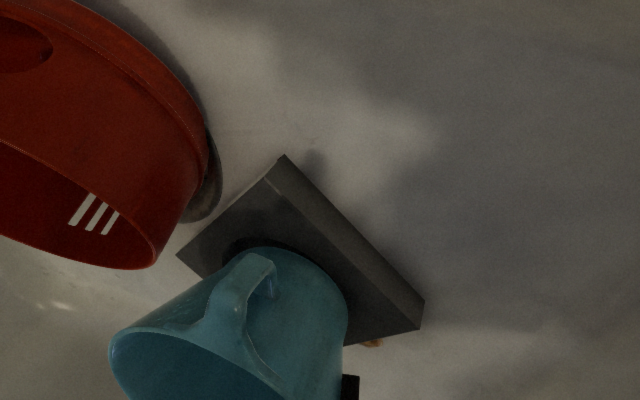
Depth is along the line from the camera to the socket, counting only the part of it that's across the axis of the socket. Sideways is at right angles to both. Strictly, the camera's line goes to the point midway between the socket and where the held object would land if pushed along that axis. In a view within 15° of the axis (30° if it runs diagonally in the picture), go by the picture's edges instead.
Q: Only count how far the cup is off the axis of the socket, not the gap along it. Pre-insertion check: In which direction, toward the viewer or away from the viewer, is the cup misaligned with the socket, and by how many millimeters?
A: Toward the viewer, 4 mm

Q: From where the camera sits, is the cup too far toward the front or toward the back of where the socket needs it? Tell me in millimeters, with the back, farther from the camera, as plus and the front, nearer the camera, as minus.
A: -4 mm

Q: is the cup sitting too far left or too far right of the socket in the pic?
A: too far right

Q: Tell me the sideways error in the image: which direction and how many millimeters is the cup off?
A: Right, 5 mm

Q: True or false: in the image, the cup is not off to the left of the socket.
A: True

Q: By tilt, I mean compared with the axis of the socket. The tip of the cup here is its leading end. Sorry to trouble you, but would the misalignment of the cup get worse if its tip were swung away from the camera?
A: Yes

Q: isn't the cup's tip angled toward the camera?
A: no

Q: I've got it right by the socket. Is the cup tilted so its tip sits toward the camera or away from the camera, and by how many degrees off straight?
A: Tip away from the camera, 6°
